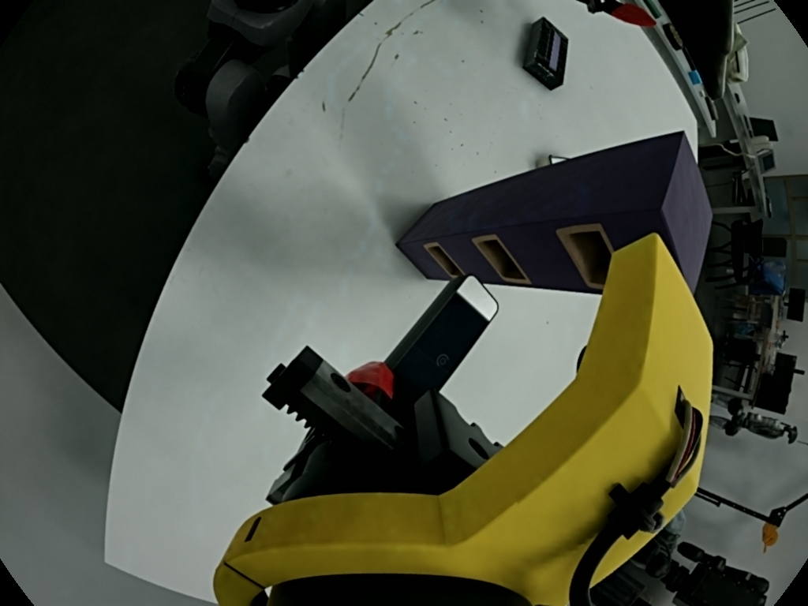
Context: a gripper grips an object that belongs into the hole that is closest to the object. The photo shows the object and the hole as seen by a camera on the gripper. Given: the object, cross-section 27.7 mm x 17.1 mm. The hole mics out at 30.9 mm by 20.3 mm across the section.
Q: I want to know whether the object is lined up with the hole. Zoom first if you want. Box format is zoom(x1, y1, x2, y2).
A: zoom(340, 160, 590, 410)
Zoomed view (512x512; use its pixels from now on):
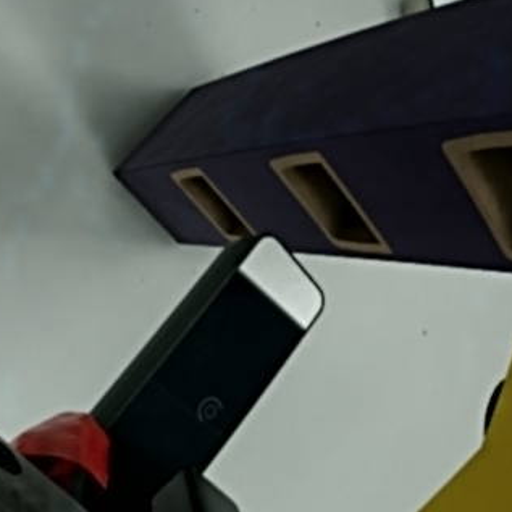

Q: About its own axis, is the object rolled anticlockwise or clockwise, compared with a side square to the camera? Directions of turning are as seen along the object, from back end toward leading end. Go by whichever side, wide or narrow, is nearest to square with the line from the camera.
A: Clockwise

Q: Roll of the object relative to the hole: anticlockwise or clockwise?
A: Anticlockwise

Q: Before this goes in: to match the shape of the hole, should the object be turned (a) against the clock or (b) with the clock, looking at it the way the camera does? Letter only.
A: b

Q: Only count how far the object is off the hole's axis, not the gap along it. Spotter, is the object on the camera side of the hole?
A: Yes

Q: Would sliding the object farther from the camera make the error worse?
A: No

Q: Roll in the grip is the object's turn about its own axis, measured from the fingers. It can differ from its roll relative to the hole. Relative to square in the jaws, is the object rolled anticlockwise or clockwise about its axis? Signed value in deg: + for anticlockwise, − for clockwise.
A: -10

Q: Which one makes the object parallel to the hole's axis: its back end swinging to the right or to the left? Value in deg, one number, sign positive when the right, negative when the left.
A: -1

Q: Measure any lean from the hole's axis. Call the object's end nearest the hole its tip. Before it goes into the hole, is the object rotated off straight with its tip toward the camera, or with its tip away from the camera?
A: It's rotated with its tip away from the camera.

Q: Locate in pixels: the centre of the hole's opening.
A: (329, 205)

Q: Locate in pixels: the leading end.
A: (282, 264)

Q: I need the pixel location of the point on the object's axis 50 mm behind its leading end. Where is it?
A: (167, 412)

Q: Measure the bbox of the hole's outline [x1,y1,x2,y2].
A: [276, 162, 381, 244]

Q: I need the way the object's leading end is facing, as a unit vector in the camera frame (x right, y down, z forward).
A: [0.62, -0.73, 0.28]

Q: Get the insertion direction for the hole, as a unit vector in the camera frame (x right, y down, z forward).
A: [0.64, -0.74, 0.18]

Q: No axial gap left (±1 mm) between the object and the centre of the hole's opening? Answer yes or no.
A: No

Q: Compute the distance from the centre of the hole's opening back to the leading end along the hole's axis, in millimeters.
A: 23.7 mm

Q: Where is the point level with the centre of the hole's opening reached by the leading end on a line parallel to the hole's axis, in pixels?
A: (330, 202)

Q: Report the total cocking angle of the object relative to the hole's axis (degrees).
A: 5°
